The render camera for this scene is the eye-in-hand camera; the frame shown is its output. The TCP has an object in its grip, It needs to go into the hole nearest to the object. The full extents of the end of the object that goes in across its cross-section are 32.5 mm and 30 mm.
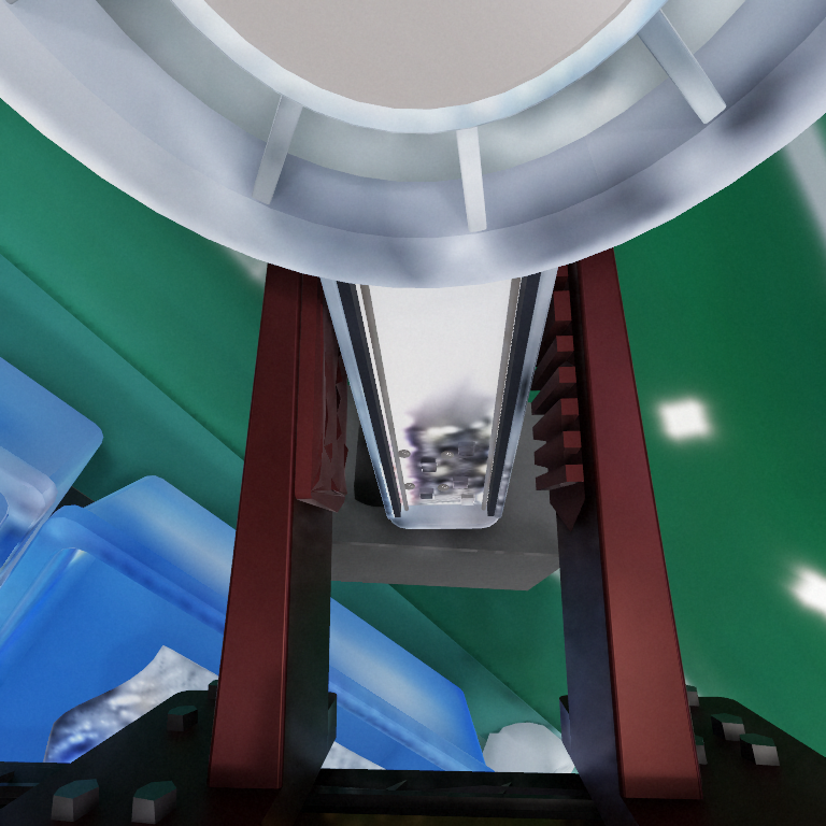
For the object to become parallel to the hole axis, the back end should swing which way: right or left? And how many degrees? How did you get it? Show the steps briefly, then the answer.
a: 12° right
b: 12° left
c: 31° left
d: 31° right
Leading end at [443, 473]
50 mm back along its center line: [440, 357]
If it were straight, that would be at [494, 361]
The difference has a component of 52.2 px left
At about 5.17 px/mm, that's 52.2 / 5.17 = 10.1 mm
Its back end leans asin(10.1 / 50) = 12° that way, so its leading end points right
So: a

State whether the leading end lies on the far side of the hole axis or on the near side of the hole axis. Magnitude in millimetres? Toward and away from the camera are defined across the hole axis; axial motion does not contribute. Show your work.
Leading end at [443, 473], hole at [408, 456]
Gap along the axis ≈ 7.2 mm
Pushed straight in, it lands at [438, 484]
Its miss has a component of 15.7 px to the near side
Scale that way ≈ 3.04 px/mm
Offset = 15.7 / 3.04 = 5.2 mm
So: near side, 5.2 mm

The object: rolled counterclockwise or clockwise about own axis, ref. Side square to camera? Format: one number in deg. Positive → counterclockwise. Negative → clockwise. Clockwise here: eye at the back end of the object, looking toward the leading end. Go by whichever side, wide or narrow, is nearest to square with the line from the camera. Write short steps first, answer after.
Across its leading end, its midline runs from [389, 474] to [497, 472]
Square to the camera, that would run from [389, 474] to [497, 472]
So it's rolled about 0°
So: 0

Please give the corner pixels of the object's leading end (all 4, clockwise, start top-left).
[391, 424], [493, 422], [502, 529], [386, 530]

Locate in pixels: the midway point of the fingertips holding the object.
[436, 217]

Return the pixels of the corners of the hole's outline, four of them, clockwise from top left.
[360, 404], [457, 413], [461, 512], [352, 505]
